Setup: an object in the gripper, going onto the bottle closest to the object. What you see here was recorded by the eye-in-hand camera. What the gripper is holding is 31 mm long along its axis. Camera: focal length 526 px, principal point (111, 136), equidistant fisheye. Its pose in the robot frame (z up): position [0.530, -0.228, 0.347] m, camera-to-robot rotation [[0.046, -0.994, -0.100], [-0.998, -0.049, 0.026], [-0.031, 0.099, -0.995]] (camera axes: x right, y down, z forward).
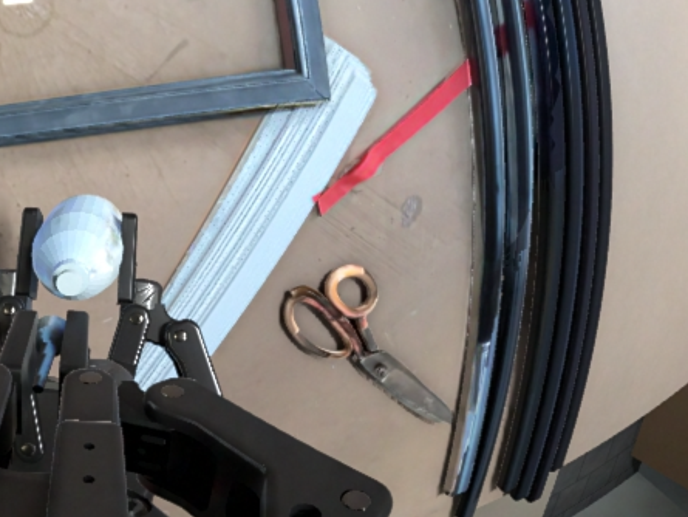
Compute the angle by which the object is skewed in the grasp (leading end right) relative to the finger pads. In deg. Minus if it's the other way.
3
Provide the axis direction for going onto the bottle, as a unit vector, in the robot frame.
[0.00, 0.00, -1.00]
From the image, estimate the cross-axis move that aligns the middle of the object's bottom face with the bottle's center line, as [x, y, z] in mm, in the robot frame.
[7.5, -2.5, 0.0]
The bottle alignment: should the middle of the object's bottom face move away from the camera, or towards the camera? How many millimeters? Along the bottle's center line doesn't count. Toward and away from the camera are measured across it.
7.9 mm towards
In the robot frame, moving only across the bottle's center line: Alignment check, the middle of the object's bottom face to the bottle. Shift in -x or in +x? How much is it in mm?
7.5 mm +x
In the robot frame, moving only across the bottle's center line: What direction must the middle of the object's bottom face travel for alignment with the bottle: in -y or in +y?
-y
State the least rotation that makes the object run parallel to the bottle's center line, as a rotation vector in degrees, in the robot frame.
[0, 1, 0]
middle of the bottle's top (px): (68, 284)
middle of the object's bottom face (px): (52, 333)
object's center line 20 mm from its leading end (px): (43, 365)
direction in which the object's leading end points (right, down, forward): [0.03, -0.11, 0.99]
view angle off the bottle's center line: 23 degrees
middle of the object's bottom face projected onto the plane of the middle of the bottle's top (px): (61, 302)
